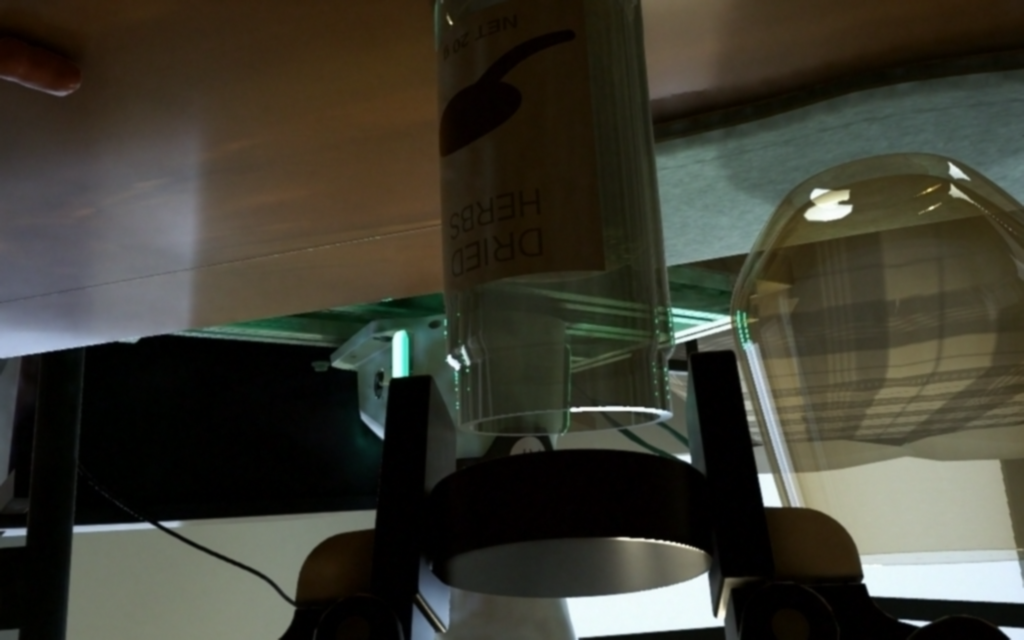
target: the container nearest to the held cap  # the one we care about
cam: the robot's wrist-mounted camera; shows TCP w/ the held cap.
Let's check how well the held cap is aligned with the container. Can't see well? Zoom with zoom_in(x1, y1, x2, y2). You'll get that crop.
zoom_in(350, 150, 840, 640)
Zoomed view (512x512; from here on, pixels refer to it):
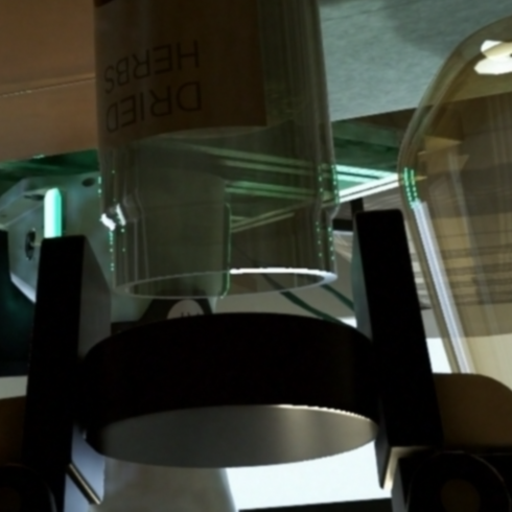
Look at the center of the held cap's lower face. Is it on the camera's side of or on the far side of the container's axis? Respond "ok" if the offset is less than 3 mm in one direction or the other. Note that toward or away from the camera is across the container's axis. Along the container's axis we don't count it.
Camera's side
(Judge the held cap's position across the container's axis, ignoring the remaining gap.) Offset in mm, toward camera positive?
14.1 mm
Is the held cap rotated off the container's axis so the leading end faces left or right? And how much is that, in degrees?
Right, 1 degree
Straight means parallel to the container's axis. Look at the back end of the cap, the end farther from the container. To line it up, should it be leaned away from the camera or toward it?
Away
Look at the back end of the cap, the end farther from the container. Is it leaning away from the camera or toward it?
Toward it
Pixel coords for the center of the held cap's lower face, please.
(228, 360)
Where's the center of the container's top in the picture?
(224, 285)
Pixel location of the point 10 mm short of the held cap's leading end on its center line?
(232, 427)
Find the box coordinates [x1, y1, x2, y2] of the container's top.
[114, 269, 337, 298]
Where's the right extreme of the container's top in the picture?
(337, 278)
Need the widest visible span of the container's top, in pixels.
223 px
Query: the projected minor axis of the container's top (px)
25 px
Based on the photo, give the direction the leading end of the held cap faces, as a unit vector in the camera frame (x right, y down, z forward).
[-0.02, -0.88, 0.48]
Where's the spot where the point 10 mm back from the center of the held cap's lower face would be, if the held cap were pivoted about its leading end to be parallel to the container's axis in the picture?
(232, 428)
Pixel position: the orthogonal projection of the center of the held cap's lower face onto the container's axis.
(229, 363)
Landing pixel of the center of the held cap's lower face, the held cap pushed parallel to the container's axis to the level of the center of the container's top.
(222, 275)
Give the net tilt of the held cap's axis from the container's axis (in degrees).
15 degrees
